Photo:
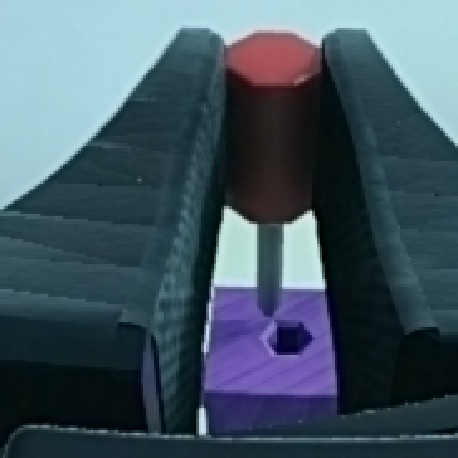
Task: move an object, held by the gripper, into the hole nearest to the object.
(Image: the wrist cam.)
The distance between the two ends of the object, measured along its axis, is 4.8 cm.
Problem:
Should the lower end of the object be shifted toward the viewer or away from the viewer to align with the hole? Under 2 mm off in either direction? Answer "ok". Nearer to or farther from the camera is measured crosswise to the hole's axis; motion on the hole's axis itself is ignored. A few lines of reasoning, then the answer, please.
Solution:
Leading end at [268, 312], hole at [286, 337]
Gap along the axis ≈ 2.7 mm
Pushed straight in, it lands at [268, 324]
Its miss has a component of 13.8 px away from the viewer
Scale that way ≈ 4.82 px/mm
Offset = 13.8 / 4.82 = 2.9 mm
Answer: toward
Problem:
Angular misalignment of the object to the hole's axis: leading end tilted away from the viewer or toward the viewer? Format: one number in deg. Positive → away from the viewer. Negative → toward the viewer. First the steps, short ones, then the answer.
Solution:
Leading end at [268, 312]
30 mm back along its center line: [271, 165]
If it were straight, that would be at [267, 167]
The difference has a component of 2.3 px away from the viewer
At about 4.75 px/mm, that's 2.3 / 4.75 = 0.5 mm
Its back end leans asin(0.5 / 30) = 1° that way, so its leading end points toward the viewer
Answer: -1
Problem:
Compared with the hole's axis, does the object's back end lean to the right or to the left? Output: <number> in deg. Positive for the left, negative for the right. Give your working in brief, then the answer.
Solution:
Leading end at [268, 312]
30 mm back along its center line: [271, 165]
If it were straight, that would be at [267, 167]
The difference has a component of 4.0 px to the right
At about 7.46 px/mm, that's 4.0 / 7.46 = 0.5 mm
Its back end leans asin(0.5 / 30) = 1° that way, so its leading end points to the left
Answer: -1
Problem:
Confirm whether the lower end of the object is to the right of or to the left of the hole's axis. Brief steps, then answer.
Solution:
Leading end at [268, 312], hole at [286, 337]
Gap along the axis ≈ 2.7 mm
Pushed straight in, it lands at [268, 324]
Its miss has a component of 17.6 px to the left
Scale that way ≈ 6.52 px/mm
Offset = 17.6 / 6.52 = 2.7 mm
Answer: left
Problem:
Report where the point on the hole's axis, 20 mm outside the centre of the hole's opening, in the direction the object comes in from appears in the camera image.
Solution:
[287, 248]
